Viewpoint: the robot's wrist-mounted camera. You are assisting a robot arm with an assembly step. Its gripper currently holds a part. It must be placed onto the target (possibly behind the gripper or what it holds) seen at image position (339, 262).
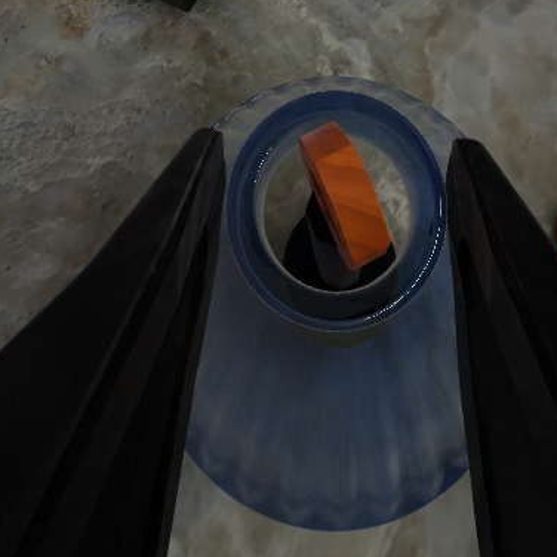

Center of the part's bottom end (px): (333,261)
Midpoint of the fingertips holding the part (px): (337,166)

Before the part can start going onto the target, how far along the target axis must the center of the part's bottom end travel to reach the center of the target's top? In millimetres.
Can't tell exactly from nearly end-on: probably 0 to 4 mm. A look from the side would settle it.
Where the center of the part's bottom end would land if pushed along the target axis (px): (333,262)

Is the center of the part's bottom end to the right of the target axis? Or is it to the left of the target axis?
Left

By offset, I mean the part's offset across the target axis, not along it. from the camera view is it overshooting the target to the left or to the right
to the left
